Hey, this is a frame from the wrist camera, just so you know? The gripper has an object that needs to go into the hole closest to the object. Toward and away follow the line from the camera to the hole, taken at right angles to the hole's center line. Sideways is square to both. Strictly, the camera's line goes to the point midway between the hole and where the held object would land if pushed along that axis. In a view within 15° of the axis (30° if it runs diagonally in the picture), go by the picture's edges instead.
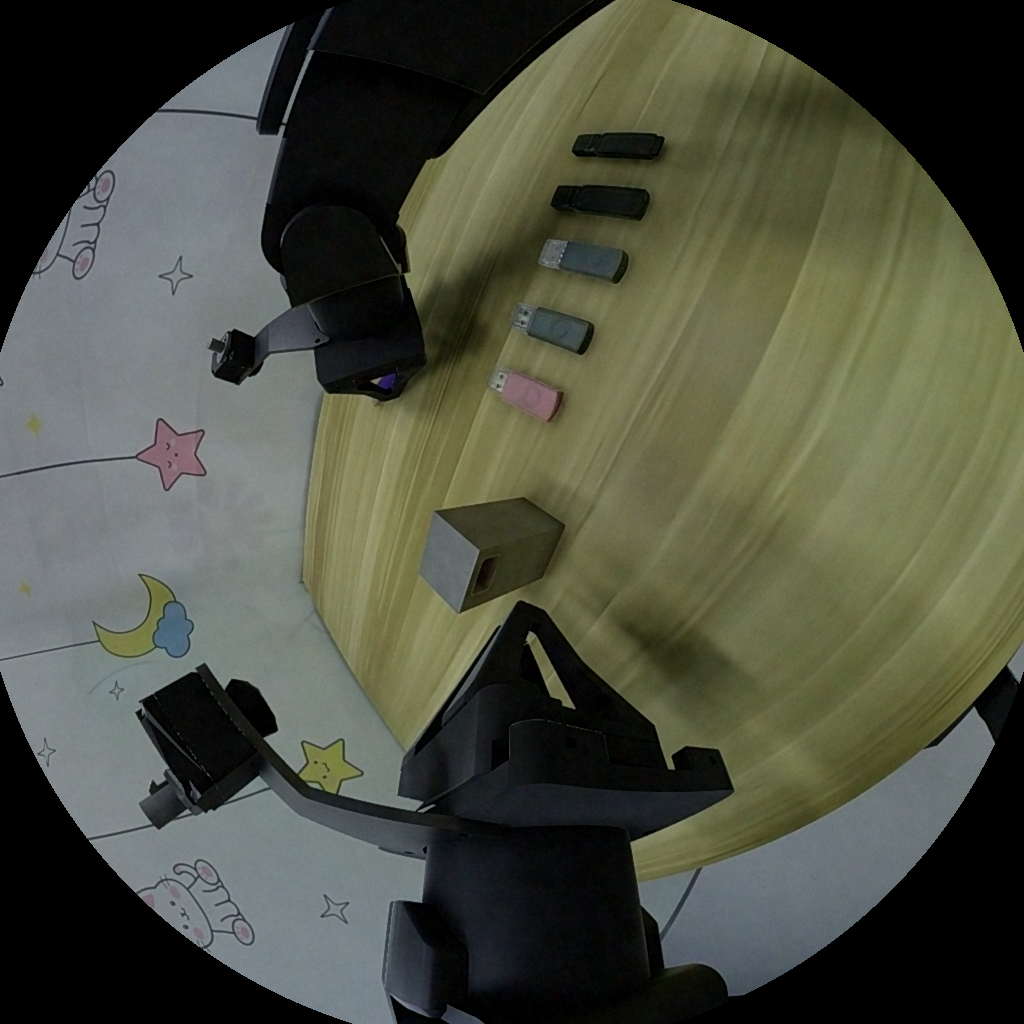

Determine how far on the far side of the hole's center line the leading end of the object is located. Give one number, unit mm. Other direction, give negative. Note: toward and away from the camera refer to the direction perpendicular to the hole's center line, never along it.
+12.6
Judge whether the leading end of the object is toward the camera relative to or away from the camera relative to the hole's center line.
Away
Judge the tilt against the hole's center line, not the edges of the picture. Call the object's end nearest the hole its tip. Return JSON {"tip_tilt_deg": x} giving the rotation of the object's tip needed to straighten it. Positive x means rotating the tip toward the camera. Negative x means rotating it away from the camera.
{"tip_tilt_deg": -8}
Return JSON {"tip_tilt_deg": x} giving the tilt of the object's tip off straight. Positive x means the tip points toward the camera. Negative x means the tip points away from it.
{"tip_tilt_deg": 8}
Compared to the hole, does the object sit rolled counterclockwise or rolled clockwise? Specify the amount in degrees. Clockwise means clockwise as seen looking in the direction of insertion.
7° clockwise
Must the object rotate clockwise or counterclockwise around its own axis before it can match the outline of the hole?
Counterclockwise
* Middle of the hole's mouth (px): (486, 575)
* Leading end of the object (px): (511, 610)
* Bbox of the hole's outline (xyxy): [471, 554, 501, 595]
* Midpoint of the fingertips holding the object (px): (520, 619)
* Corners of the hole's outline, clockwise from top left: (483, 560), (501, 554), (488, 588), (471, 595)
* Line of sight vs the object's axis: 77°
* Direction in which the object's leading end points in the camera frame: [-0.67, -0.62, 0.41]
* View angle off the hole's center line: 62°
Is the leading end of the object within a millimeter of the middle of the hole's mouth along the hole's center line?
No
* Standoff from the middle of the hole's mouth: 16.0 mm
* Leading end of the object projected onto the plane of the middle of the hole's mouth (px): (488, 590)
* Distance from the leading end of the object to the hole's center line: 13.3 mm
